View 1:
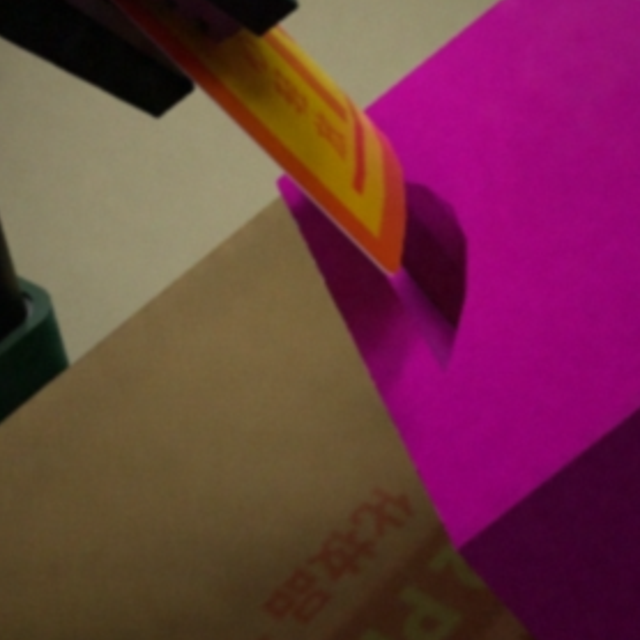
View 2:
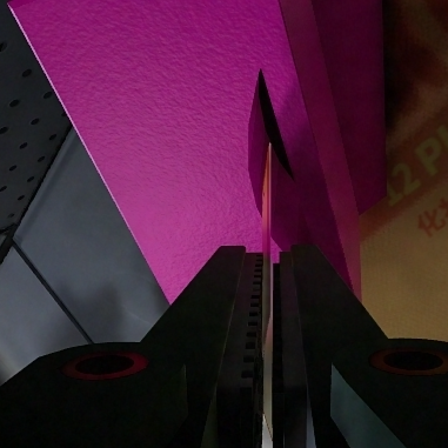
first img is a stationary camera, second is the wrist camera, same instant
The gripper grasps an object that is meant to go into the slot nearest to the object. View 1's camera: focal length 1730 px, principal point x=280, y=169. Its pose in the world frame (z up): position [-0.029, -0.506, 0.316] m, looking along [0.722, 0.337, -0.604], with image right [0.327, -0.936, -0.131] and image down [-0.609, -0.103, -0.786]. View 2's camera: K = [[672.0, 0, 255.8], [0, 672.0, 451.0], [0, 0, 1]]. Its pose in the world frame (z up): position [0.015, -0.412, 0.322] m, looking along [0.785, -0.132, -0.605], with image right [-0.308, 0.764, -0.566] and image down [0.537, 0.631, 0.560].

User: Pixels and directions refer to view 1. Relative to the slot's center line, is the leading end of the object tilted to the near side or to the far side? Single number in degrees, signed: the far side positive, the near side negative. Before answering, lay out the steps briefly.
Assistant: If it were straight, the object would be seen about 69° from end-on
It's seen about 67° from end-on
Its back end leans 69 - 67 = 2° to the near side, so its leading end points to the far side
So: +2
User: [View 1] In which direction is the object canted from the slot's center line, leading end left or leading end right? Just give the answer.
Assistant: right
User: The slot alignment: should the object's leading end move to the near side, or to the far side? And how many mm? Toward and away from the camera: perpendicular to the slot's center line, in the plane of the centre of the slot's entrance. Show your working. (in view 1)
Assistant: View 1: leading end at x=362, y=162, slot at x=416, y=235
View 2: leading end at x=288, y=256, slot at x=277, y=201
Let g be the gap along the axis, d the offset away from view 1's camera, and s the offset to the right in view 1
s ≈ 0.5 mm
In view 1 it looks 9.5 mm out along the axis: 0.92 g + 0.4 d = 9.5
In view 2 it looks 11.0 mm out along the axis: 0.56 g + 0.77 d + 0.32 s = 11.0
Solving: g = 6.1 mm, d = 9.6 mm
So: near side, 9.6 mm
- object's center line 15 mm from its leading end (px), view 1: x=267, y=66
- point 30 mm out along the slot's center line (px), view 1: x=231, y=13
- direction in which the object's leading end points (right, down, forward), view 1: [0.66, 0.66, 0.36]
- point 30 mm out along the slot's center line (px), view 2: x=269, y=297
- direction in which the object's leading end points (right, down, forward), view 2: [0.01, -0.77, 0.63]
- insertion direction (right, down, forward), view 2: [0.07, -0.81, 0.58]
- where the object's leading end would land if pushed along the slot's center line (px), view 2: x=289, y=239
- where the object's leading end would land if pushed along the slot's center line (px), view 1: x=396, y=203
